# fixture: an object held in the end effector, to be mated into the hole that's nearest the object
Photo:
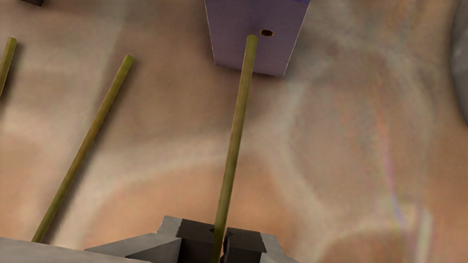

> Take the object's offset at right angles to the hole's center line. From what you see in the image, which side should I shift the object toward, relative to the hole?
The right

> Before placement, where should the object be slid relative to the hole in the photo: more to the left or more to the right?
It should be slid more to the right.

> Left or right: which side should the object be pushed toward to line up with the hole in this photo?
right

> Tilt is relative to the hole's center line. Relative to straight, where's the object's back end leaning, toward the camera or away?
It's leaning toward the camera.
